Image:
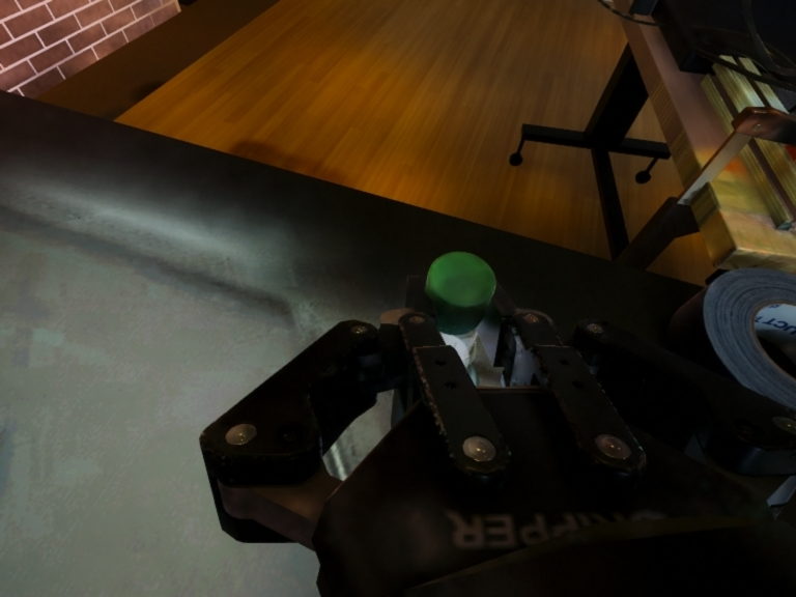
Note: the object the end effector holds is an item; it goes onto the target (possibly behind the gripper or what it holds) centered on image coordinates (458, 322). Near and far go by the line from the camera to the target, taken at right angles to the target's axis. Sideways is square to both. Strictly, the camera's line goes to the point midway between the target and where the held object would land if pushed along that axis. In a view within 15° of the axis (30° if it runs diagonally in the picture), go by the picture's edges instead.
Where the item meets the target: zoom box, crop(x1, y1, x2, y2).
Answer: crop(390, 250, 510, 370)
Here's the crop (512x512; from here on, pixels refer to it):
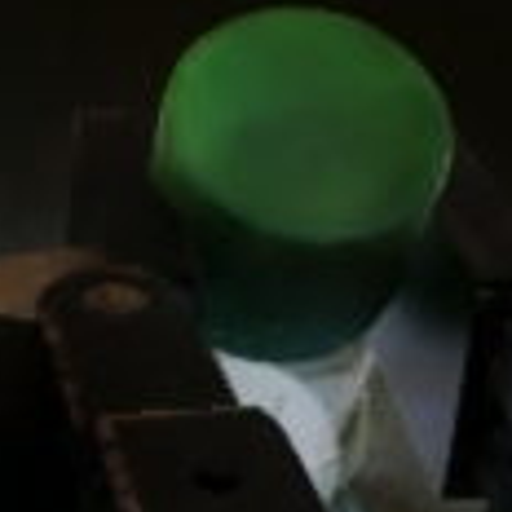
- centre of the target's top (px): (291, 307)
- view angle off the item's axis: 32°
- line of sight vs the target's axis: 32°
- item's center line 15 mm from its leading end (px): (294, 165)

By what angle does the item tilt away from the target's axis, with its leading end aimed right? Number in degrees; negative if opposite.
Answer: 0
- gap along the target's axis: 8 mm
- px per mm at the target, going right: 10.1
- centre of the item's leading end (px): (267, 251)
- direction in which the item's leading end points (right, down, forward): [-0.04, 0.53, 0.85]
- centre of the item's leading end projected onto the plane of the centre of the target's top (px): (253, 295)
